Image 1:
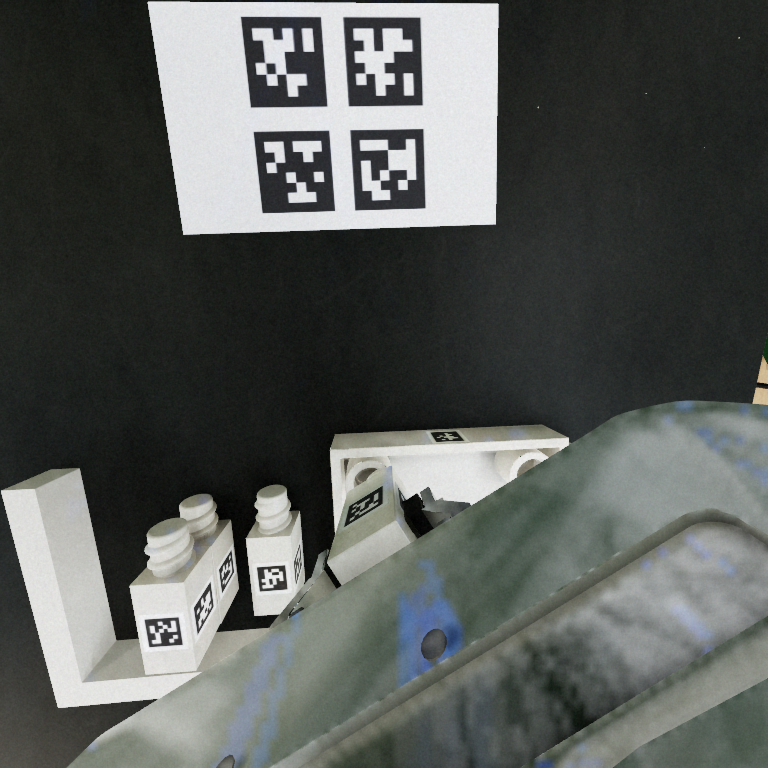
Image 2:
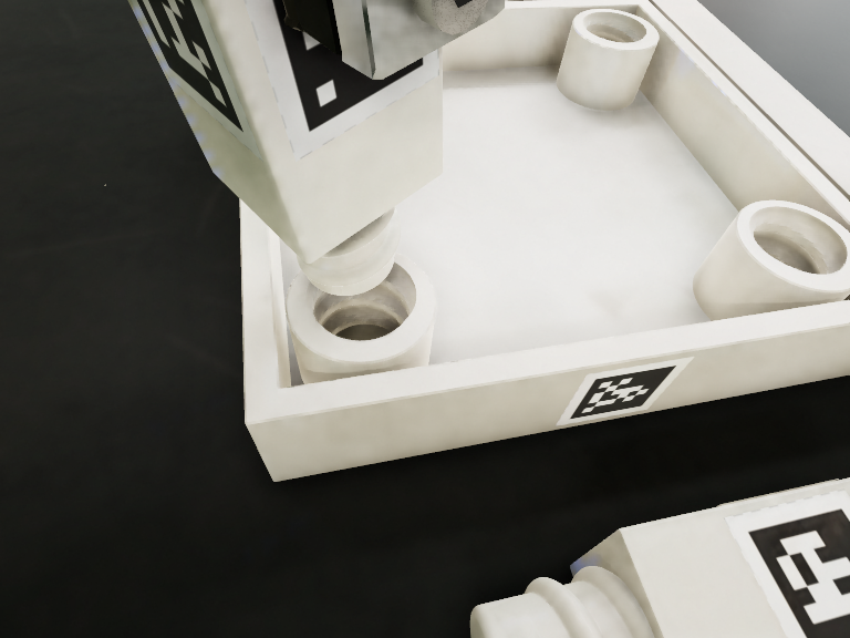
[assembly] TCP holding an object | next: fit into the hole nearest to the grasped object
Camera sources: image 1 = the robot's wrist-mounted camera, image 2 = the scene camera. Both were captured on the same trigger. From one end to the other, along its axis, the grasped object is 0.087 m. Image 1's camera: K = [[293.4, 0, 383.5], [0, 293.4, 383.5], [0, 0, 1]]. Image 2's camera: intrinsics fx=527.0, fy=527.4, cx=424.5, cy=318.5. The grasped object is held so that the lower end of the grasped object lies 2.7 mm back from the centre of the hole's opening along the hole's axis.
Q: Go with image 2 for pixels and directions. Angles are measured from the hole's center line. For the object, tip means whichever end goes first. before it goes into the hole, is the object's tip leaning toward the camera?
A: no

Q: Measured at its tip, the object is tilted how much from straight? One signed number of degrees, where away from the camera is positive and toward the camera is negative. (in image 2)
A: +4°

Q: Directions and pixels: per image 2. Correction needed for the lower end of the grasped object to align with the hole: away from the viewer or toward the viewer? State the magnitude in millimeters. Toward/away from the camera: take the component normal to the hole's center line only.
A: toward, 7.6 mm

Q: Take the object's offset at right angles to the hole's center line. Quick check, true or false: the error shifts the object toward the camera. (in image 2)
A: False
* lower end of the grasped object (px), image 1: (383, 482)
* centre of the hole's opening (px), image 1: (371, 483)
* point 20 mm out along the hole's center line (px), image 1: (371, 500)
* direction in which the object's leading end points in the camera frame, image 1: [0.00, -0.05, 1.00]
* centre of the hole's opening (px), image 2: (362, 294)
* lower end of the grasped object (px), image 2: (349, 260)
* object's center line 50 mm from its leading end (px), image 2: (293, 40)
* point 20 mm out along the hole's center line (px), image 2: (359, 227)
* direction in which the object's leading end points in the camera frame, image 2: [0.04, 0.52, 0.85]
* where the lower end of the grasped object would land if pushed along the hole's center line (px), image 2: (350, 269)
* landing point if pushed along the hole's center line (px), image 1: (382, 480)

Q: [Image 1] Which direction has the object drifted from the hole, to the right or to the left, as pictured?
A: It has drifted to the right.

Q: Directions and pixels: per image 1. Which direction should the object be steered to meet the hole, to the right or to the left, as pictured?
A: It should be steered to the left.
